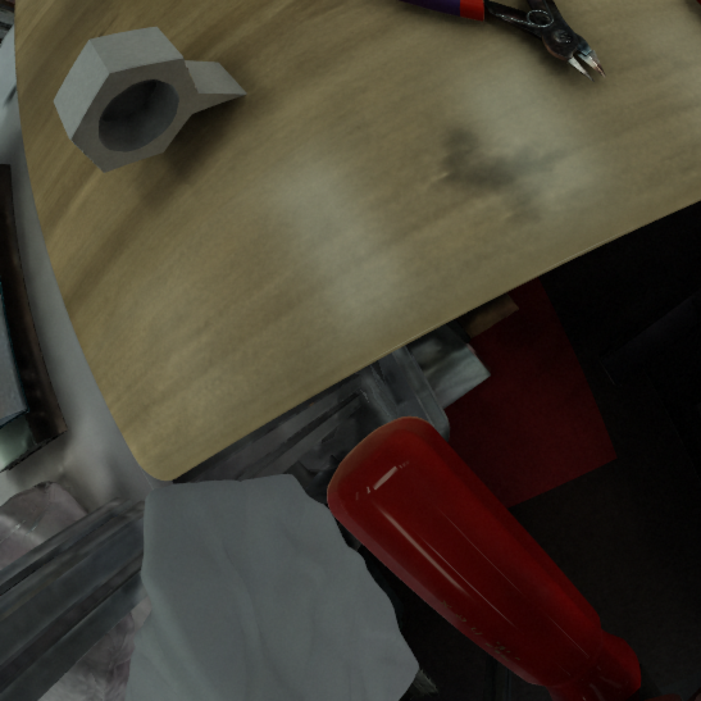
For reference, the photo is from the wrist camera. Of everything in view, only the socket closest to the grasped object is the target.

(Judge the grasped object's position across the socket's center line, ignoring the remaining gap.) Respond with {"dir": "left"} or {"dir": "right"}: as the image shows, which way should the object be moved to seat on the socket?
{"dir": "right"}
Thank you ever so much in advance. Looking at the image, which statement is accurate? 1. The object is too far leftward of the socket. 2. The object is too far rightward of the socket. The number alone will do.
1
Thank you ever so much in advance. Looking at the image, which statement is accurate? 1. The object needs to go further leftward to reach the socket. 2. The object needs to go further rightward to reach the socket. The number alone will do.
2
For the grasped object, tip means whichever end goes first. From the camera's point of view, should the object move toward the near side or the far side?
Toward the far side.
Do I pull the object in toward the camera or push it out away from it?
Push it out away from the camera, 17.8 mm.
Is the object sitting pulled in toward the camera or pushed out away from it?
Pulled in toward the camera, 17.8 mm.
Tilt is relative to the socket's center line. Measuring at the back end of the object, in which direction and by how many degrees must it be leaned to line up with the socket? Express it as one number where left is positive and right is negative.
+5.1°
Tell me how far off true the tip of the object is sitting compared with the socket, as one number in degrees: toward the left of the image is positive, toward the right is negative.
5.1°
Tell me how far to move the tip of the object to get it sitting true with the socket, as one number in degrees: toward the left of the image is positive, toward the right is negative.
-5.1°
